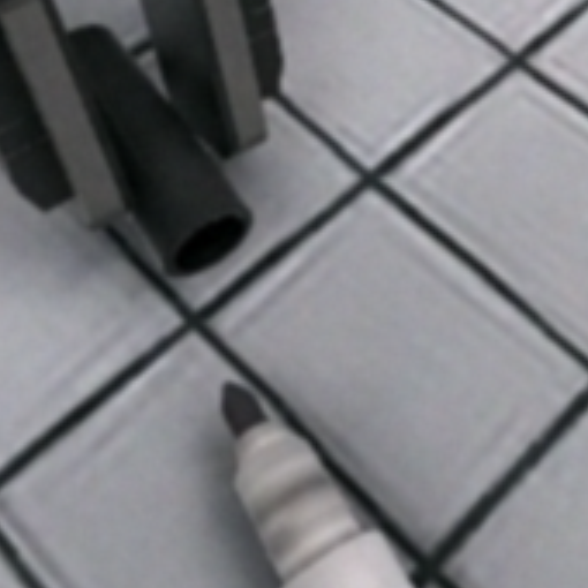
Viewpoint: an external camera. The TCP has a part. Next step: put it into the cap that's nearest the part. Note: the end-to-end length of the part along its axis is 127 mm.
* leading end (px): (226, 383)

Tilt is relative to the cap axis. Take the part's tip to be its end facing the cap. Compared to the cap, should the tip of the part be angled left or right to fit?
Left.
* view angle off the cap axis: 64°
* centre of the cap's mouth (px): (210, 243)
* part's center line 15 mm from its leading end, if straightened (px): (288, 479)

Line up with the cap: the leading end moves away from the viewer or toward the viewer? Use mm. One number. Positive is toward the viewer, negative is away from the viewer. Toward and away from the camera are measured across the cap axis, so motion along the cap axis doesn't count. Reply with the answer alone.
-2.8

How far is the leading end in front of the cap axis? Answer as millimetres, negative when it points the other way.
2.8
